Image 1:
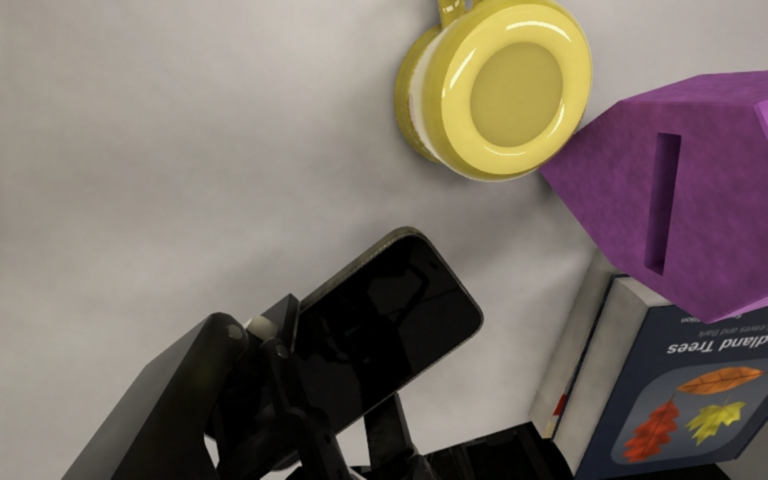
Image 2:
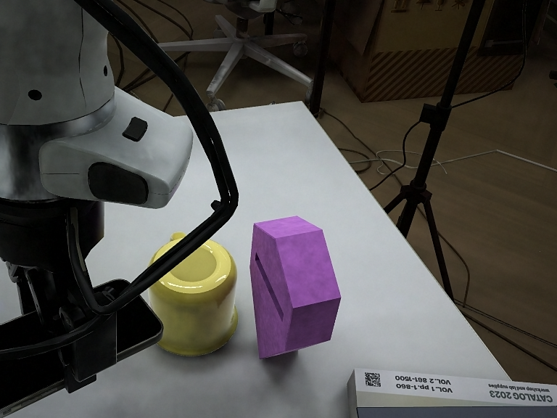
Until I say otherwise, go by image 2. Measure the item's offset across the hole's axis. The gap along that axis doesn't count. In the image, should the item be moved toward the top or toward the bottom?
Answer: Bottom
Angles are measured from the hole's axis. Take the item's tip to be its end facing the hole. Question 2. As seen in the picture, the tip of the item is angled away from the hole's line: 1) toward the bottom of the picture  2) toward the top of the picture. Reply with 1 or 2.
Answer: 2
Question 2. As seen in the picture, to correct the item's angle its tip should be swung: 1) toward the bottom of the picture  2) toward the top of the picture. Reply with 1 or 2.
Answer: 1
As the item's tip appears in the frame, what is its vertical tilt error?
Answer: Tip tilted up
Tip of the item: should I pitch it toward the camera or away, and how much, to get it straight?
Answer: Toward, 17°
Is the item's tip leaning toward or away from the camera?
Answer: It's leaning away from the camera.
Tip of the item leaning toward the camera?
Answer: No
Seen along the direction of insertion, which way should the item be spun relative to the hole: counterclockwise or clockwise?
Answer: It should be spun clockwise.
